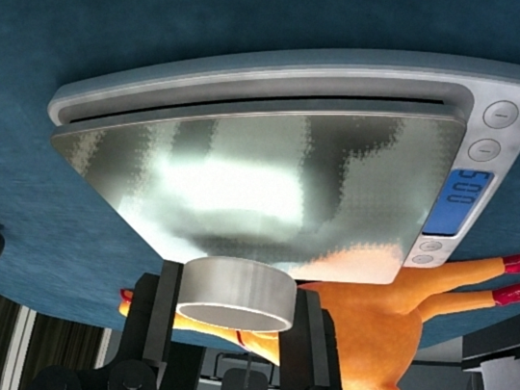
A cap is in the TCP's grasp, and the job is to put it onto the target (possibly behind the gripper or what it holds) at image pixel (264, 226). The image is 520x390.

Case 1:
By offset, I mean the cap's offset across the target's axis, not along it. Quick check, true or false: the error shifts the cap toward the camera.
False
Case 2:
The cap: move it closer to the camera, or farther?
Closer
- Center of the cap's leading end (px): (239, 276)
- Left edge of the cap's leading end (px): (182, 267)
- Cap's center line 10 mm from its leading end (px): (234, 304)
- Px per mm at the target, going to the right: 3.2
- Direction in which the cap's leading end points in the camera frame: [0.18, -0.92, 0.35]
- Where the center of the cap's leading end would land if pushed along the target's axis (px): (243, 248)
